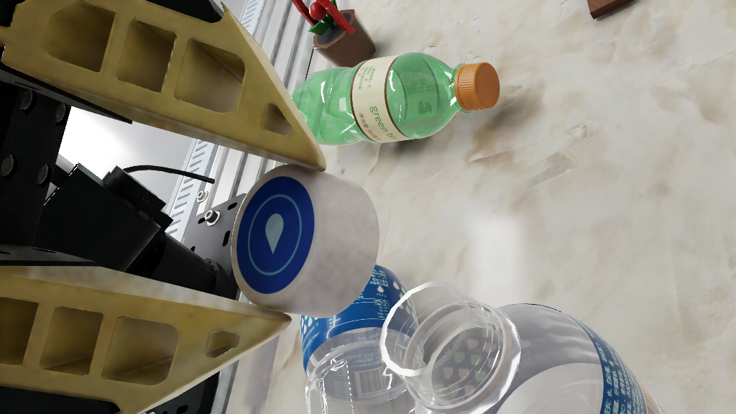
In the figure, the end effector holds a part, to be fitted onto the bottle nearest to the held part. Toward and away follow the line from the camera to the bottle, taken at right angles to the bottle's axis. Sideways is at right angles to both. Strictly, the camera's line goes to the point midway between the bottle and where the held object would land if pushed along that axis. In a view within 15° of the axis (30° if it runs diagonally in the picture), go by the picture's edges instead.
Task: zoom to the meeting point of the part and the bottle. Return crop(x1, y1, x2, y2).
crop(200, 70, 540, 410)
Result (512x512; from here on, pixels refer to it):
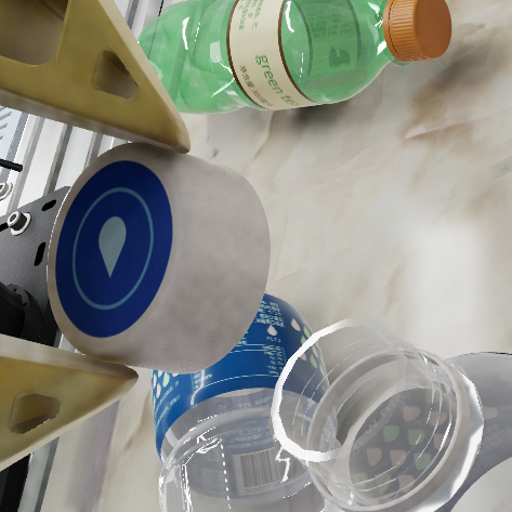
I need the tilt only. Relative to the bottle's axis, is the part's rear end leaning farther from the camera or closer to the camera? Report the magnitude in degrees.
Closer, 10 degrees
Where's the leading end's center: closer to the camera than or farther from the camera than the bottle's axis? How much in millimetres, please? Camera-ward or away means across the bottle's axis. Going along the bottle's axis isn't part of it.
Farther, 2 mm
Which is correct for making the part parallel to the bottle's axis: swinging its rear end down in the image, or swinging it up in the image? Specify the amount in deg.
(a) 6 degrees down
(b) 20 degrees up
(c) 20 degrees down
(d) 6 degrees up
b
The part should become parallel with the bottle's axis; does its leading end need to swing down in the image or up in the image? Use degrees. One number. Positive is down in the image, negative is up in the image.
+20
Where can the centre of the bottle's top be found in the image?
[336, 387]
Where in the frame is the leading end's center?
[192, 266]
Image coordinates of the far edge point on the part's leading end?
[135, 224]
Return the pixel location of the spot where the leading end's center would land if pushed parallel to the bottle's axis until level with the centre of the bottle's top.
[328, 385]
